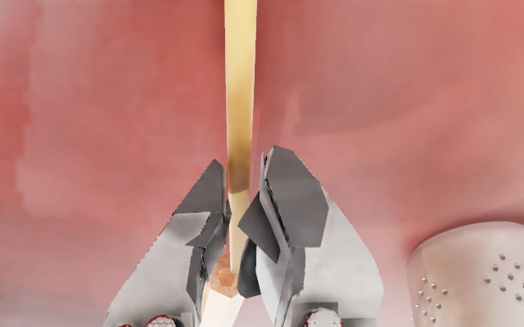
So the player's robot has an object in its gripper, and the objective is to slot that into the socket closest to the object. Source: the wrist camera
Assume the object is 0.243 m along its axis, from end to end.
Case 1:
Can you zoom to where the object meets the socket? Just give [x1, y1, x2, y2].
[190, 227, 290, 327]
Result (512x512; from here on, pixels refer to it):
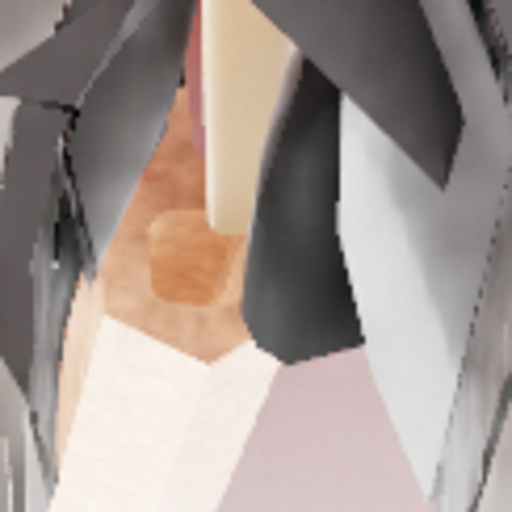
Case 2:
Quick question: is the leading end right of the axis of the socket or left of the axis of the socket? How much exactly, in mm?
Right, 2.2 mm
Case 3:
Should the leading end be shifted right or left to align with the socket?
Left
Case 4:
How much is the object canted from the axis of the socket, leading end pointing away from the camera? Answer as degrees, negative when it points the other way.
8.1
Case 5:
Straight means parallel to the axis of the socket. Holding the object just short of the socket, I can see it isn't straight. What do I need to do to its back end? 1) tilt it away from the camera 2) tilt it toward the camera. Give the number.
1
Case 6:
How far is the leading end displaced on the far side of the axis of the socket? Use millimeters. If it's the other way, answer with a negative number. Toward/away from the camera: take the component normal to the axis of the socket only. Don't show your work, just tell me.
4.7
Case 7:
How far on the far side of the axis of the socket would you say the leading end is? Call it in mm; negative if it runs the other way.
4.7
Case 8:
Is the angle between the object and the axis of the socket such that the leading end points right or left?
Right
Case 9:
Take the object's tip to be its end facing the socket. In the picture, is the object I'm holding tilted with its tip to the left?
No
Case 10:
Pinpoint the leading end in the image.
(247, 201)
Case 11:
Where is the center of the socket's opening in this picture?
(199, 257)
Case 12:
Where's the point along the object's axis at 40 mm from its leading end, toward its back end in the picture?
(248, 9)
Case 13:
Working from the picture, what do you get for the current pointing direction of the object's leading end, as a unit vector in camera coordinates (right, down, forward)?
[-0.04, 0.51, 0.86]
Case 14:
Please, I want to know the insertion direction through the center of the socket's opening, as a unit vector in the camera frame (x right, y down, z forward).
[-0.19, 0.58, 0.79]
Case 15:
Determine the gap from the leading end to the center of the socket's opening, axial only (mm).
3.0 mm
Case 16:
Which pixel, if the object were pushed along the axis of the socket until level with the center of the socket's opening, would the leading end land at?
(241, 216)
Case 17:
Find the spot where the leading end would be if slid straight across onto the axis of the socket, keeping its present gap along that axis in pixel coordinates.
(204, 242)
